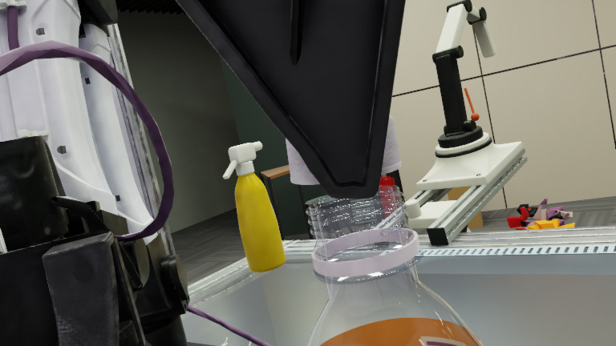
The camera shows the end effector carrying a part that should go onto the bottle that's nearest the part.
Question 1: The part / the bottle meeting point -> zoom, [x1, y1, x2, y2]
[240, 90, 450, 300]
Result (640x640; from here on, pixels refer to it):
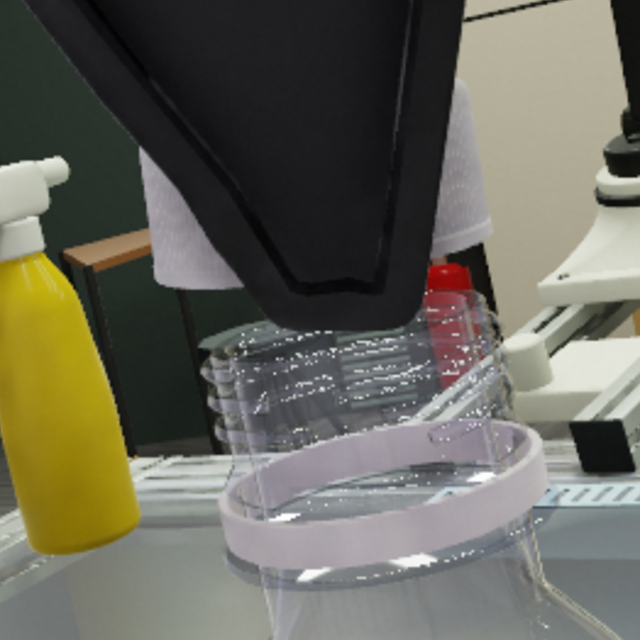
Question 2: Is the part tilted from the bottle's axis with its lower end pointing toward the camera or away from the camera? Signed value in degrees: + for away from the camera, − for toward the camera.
1
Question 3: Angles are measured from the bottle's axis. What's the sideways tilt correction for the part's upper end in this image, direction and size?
Left, 4°
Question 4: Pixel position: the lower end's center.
[322, 254]
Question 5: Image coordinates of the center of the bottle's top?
[340, 324]
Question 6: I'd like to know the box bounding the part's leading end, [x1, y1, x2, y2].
[155, 224, 492, 289]
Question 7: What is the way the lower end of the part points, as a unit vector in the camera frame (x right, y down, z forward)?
[0.15, 0.98, 0.12]
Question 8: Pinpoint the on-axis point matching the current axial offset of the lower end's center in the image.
[324, 254]
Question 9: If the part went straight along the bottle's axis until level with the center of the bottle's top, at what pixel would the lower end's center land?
[337, 325]
